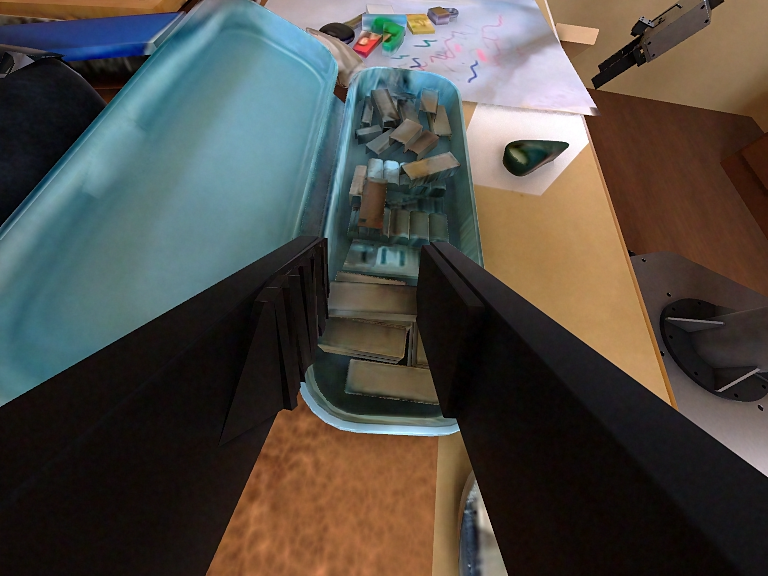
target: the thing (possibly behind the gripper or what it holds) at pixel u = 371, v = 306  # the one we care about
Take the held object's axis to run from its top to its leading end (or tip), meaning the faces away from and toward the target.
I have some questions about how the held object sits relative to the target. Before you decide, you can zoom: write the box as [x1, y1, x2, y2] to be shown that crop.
[280, 240, 450, 410]
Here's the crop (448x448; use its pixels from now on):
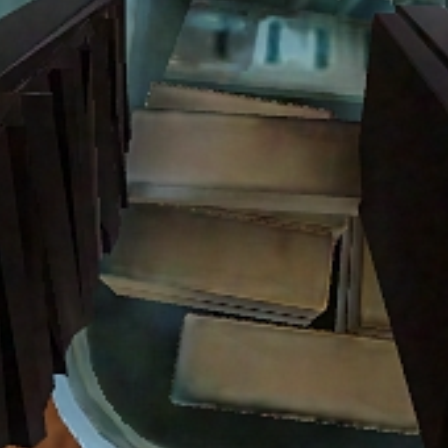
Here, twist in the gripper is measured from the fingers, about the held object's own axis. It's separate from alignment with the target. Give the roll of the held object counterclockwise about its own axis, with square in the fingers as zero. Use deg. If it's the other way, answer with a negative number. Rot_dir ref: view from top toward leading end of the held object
-2
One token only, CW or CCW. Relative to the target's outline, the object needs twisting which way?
CW
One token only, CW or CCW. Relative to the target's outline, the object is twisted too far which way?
CCW
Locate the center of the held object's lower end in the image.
[245, 170]
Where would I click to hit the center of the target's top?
[242, 175]
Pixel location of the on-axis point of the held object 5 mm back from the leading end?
[246, 155]
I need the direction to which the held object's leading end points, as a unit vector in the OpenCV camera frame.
[-0.06, 0.48, 0.87]
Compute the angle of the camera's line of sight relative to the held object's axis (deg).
25°
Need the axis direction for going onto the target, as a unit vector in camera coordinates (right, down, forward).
[-0.07, 0.40, 0.91]
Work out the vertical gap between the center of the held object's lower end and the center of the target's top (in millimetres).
1.3 mm
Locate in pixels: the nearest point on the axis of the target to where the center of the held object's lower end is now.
[242, 172]
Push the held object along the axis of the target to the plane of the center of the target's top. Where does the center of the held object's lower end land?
[245, 173]
